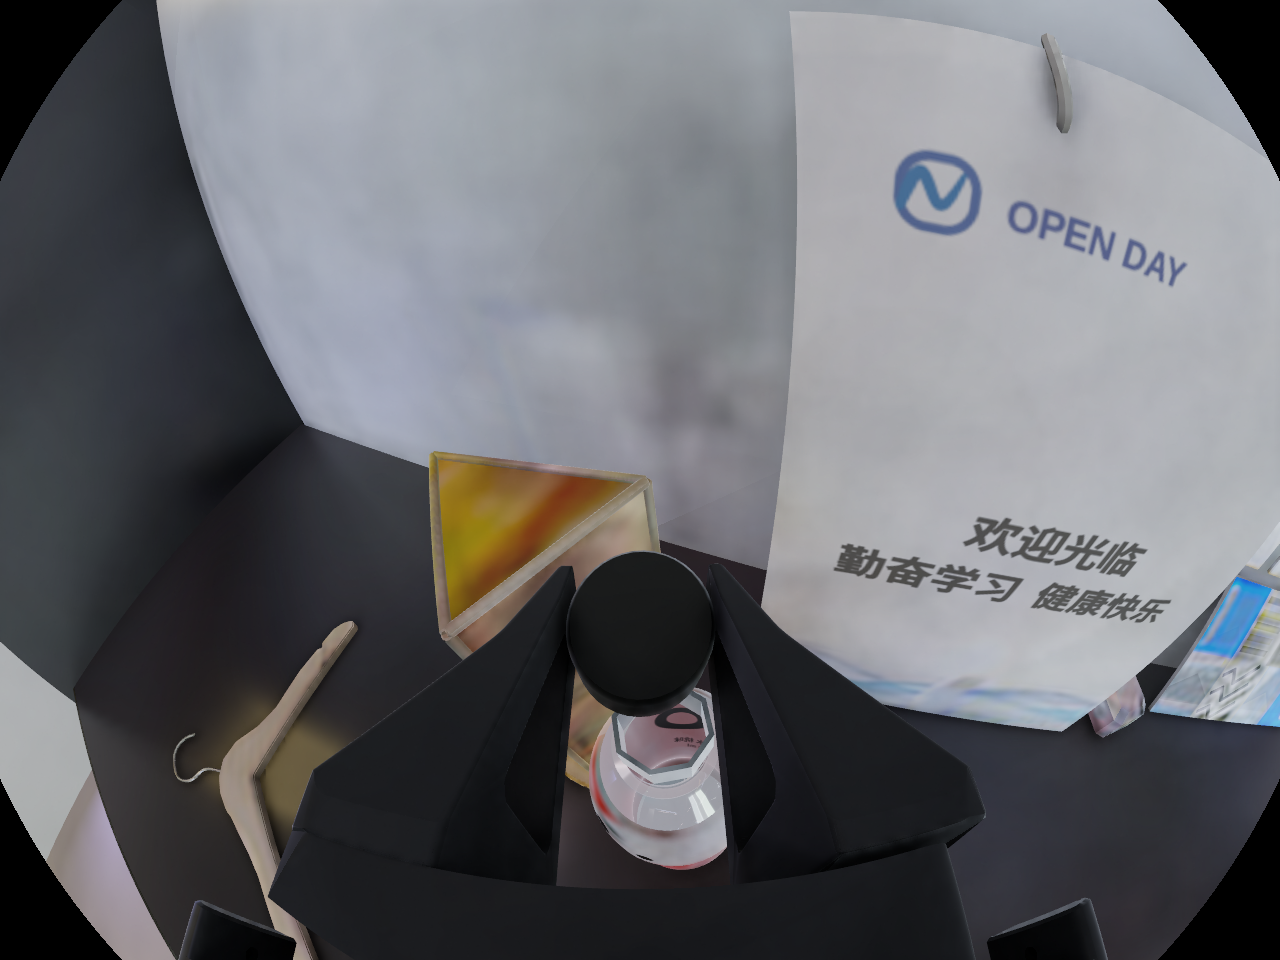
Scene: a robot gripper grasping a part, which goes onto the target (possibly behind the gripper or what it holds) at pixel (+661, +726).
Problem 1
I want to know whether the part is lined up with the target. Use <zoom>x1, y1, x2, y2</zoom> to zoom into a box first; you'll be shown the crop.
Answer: <zoom>430, 530, 780, 880</zoom>
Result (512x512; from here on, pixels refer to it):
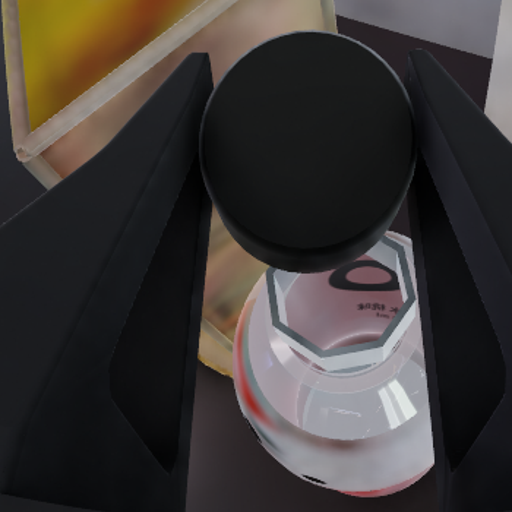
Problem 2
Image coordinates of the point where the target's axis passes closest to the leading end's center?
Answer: [325, 232]
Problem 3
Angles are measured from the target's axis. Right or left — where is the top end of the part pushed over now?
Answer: It is pushed over to the right.
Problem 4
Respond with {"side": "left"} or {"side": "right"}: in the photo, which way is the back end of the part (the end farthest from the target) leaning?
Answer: {"side": "right"}
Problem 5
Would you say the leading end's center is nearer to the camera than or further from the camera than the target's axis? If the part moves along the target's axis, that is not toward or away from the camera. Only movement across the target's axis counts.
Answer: further
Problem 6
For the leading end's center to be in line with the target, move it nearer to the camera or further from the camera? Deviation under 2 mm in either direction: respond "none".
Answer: nearer
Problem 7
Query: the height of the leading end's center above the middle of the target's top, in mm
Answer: 27.1
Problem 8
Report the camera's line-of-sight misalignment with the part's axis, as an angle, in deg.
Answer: 14
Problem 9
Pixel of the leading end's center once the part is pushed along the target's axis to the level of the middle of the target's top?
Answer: [324, 232]
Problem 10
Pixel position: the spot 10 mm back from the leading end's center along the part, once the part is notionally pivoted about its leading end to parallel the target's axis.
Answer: [301, 135]
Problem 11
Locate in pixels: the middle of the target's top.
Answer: [339, 287]
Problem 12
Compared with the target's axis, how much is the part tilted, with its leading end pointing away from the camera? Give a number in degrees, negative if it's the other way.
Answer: 14
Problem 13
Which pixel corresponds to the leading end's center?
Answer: [308, 167]
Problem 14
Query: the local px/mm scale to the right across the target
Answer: 5.7
